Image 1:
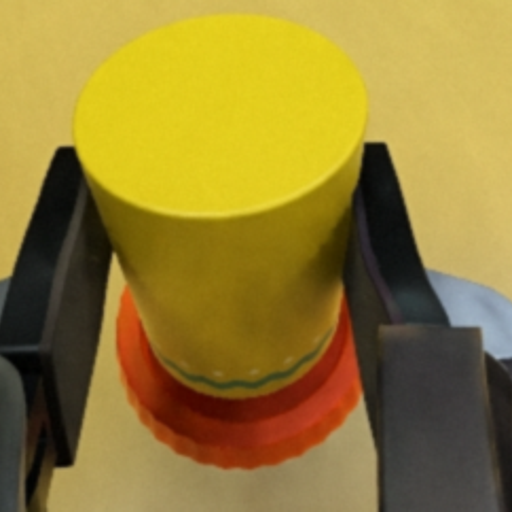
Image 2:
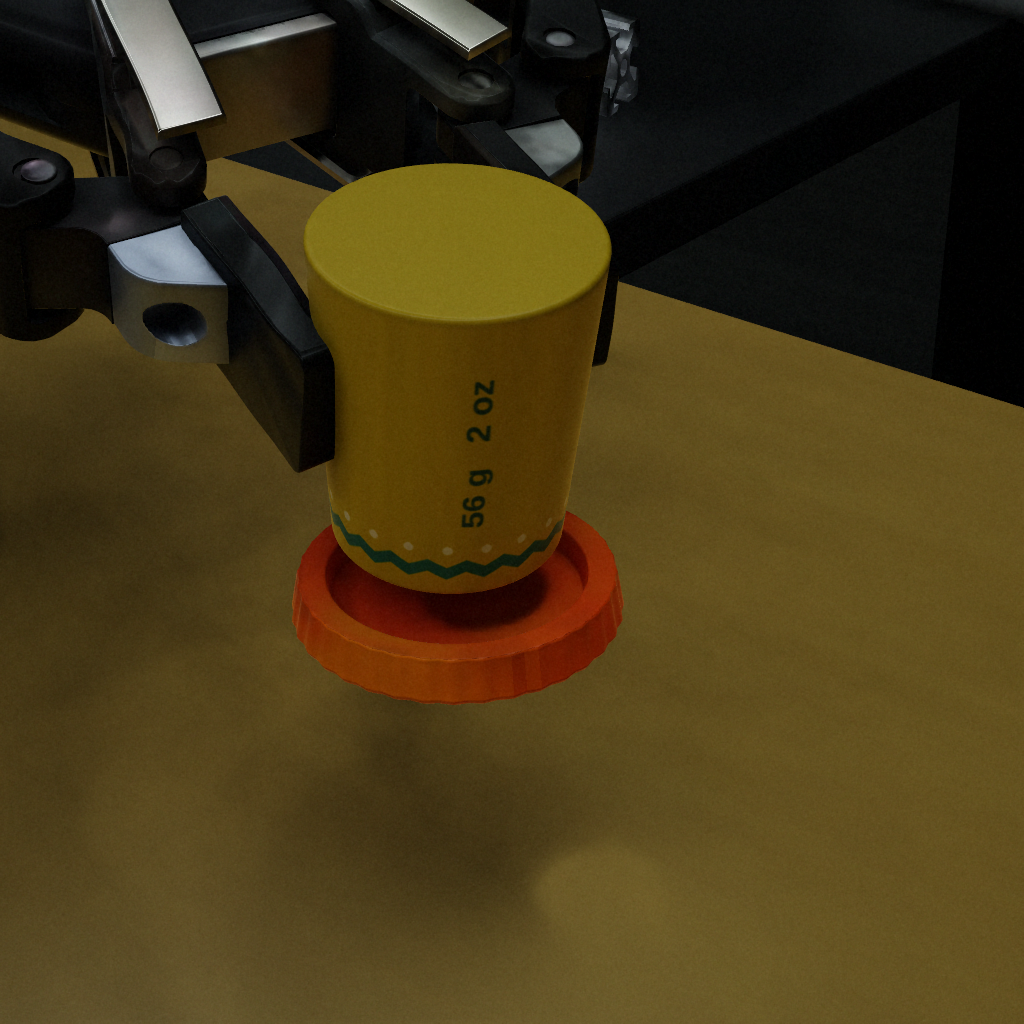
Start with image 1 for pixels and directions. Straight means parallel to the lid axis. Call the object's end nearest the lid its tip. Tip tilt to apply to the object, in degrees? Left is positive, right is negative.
-2°
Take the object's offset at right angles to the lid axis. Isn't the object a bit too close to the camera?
Yes
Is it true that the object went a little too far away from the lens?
No
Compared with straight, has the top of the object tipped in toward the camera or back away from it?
It has tipped 7 degrees back away from the camera.
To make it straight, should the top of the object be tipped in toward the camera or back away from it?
It should be tipped 7 degrees in toward the camera.
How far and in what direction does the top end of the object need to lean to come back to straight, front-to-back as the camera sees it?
7° toward the camera
